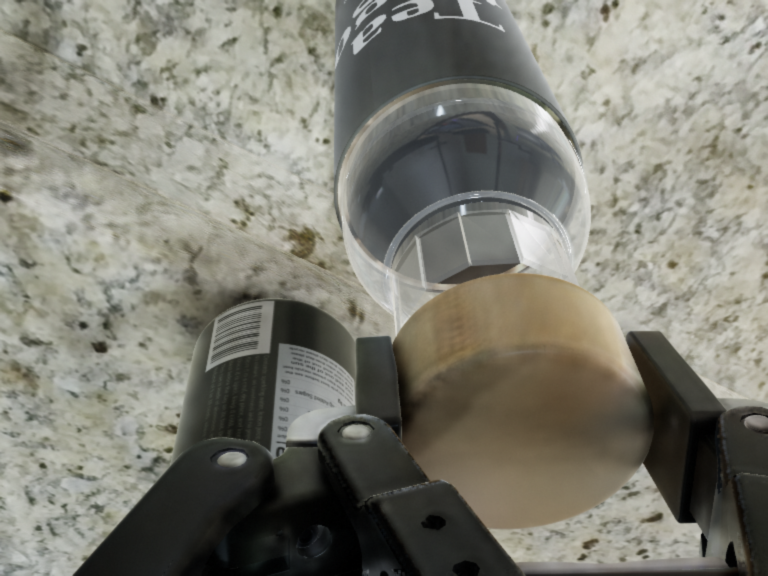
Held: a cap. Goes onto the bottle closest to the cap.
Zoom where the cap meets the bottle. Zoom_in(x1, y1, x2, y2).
zoom_in(340, 236, 680, 576)
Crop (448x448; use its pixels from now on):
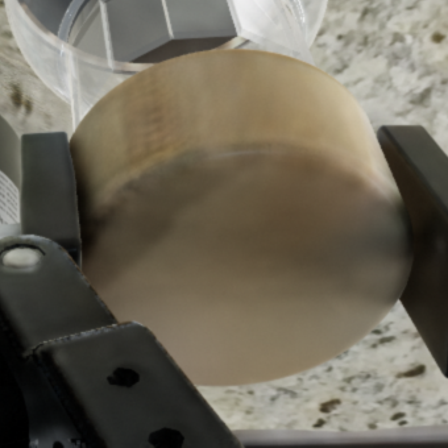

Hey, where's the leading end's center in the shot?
(216, 174)

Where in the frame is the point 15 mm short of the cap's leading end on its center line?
(231, 242)

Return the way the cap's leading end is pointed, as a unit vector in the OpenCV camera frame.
[-0.03, -0.59, 0.81]

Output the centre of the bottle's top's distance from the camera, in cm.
18.2 cm

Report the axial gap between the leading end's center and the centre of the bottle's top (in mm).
13

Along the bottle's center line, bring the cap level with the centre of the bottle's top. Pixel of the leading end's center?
(203, 123)

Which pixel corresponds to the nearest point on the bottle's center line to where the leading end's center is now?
(212, 185)

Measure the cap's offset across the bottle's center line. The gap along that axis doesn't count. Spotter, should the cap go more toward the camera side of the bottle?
No

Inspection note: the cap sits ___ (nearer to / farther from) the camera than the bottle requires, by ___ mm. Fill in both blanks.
Nearer to, 2 mm

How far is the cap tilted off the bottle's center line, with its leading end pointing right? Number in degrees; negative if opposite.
1.0

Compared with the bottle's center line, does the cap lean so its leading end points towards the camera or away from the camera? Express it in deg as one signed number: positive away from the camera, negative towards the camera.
1.5

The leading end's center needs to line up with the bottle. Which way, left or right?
Left

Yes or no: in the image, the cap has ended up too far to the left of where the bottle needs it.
No
